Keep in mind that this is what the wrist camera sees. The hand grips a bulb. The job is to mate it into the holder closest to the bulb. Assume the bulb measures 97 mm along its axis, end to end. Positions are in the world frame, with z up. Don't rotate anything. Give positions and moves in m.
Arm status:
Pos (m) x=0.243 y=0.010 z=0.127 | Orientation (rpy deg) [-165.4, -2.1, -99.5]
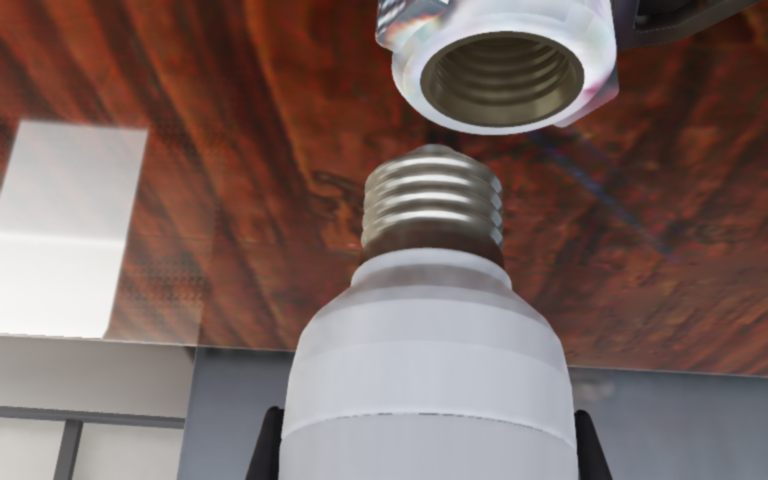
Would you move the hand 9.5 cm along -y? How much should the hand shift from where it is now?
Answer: x=0.000 y=-0.095 z=0.000
